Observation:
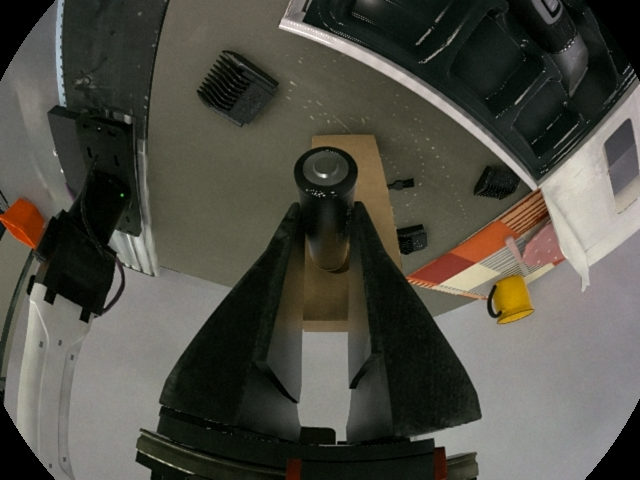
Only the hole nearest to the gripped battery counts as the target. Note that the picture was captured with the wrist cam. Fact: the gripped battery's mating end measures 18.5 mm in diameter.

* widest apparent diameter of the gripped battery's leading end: 35 px
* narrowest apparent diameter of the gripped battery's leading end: 33 px
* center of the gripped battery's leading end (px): [328, 254]
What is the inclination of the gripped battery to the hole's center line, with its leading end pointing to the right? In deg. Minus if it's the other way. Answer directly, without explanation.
-1
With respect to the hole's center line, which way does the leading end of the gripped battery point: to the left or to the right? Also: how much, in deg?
left, 1 degree
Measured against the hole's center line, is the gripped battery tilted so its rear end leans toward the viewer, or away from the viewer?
toward
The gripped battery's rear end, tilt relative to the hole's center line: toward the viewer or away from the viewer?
toward
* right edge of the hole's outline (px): [356, 255]
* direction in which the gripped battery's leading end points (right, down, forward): [0.04, 0.40, 0.91]
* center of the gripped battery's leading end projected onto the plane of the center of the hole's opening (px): [328, 256]
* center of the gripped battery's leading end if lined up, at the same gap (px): [337, 254]
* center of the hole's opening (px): [337, 256]
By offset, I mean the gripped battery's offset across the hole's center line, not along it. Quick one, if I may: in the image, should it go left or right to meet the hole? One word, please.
right
